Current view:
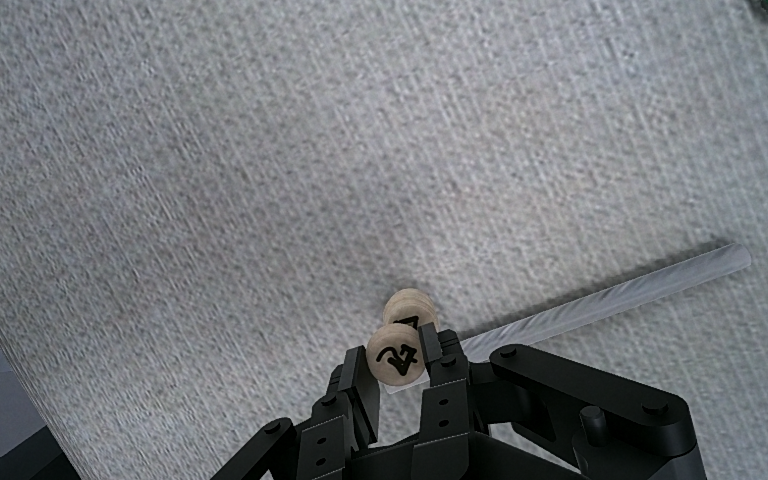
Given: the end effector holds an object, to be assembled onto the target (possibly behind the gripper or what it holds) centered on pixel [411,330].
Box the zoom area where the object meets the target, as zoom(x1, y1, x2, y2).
zoom(320, 250, 480, 410)
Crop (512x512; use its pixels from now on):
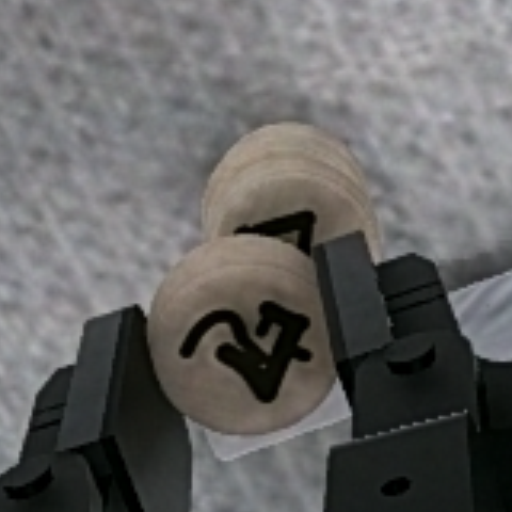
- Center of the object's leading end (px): (244, 313)
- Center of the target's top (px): (293, 257)
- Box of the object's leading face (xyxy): [154, 230, 335, 394]
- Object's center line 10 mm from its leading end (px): (247, 352)
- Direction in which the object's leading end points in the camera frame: [-0.01, -0.26, 0.97]
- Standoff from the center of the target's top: 16.3 mm
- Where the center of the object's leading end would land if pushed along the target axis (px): (246, 272)
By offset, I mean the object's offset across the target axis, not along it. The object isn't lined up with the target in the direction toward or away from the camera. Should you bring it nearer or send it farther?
Nearer
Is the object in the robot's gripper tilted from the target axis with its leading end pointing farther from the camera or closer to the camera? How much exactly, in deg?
7° closer
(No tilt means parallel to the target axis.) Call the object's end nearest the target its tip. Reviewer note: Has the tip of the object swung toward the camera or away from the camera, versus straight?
The tip has swung 7° toward the camera.
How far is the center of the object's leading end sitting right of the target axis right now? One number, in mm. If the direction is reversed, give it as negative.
-6.6
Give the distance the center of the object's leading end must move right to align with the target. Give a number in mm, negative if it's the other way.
6.6
